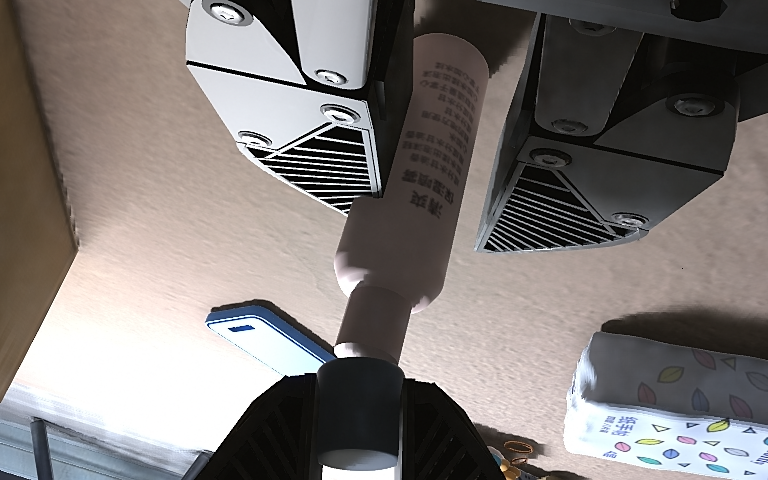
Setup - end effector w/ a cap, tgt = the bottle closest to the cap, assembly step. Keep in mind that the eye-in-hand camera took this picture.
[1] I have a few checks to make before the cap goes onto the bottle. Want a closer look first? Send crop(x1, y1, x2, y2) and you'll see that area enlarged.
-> crop(270, 270, 480, 480)
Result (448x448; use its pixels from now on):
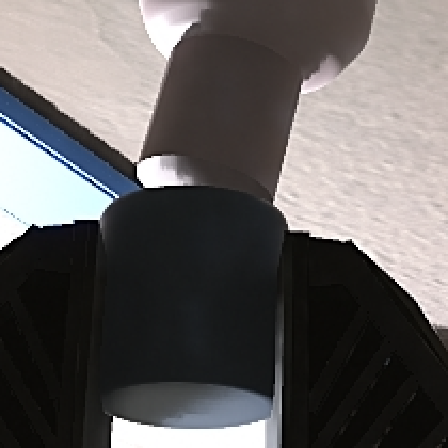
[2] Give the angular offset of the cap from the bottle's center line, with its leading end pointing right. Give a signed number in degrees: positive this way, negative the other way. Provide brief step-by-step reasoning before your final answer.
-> Leading end at (194,217)
10 mm back along its center line: (188,340)
If it were straight, that would be at (162,336)
The difference has a component of 26.1 px right
At about 13.07 px/mm, that's 26.1 / 13.07 = 2.0 mm
Its back end leans asin(2.0 / 10) = 12° that way, so its leading end points left
Answer: -12
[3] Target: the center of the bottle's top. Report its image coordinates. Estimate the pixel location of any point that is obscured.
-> (204,188)
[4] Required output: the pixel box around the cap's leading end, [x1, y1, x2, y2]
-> [99, 180, 288, 250]
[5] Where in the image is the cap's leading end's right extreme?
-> (288,224)
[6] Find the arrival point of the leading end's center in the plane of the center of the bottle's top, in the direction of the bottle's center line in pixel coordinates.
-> (203,185)
